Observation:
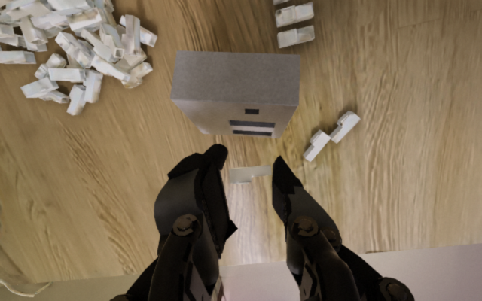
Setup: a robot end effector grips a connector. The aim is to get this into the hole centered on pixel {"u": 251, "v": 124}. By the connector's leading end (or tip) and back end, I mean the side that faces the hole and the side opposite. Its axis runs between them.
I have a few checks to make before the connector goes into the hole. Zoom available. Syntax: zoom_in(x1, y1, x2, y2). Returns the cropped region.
zoom_in(200, 100, 300, 200)
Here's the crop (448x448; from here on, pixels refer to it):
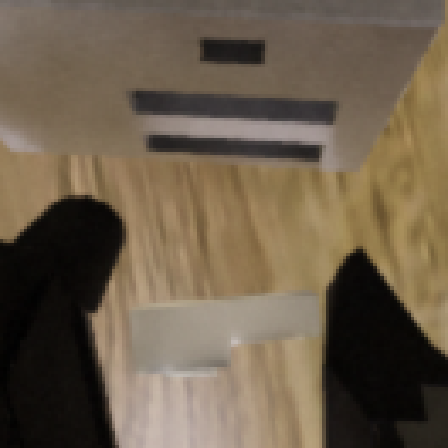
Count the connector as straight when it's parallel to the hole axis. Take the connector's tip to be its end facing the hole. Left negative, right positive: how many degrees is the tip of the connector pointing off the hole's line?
-9°
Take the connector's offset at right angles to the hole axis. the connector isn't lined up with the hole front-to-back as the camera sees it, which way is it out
back, away from the camera
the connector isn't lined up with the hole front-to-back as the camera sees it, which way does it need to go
forward, toward the camera
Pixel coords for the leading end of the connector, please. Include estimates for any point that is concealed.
[222, 298]
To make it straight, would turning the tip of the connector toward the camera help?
No
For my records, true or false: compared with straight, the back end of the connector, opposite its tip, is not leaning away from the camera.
False
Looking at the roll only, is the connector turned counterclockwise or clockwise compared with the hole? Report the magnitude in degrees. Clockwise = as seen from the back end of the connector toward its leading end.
clockwise, 1°
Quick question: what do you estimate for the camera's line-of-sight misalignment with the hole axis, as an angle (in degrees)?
73°
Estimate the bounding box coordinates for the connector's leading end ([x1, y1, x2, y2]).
[128, 288, 318, 309]
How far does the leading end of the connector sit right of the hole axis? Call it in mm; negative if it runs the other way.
+0.6
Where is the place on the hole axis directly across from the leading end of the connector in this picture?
[219, 286]
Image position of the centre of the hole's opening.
[232, 107]
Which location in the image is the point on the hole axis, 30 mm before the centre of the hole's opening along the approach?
[215, 340]
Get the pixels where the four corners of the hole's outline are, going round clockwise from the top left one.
[124, 89], [341, 101], [332, 124], [133, 113]
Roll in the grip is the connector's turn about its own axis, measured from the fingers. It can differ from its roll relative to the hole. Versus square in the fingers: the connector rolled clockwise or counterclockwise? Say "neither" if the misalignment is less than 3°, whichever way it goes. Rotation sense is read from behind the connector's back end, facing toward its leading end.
neither
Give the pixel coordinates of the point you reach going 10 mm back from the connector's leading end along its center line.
[229, 369]
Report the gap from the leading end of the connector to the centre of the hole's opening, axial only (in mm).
23.3 mm
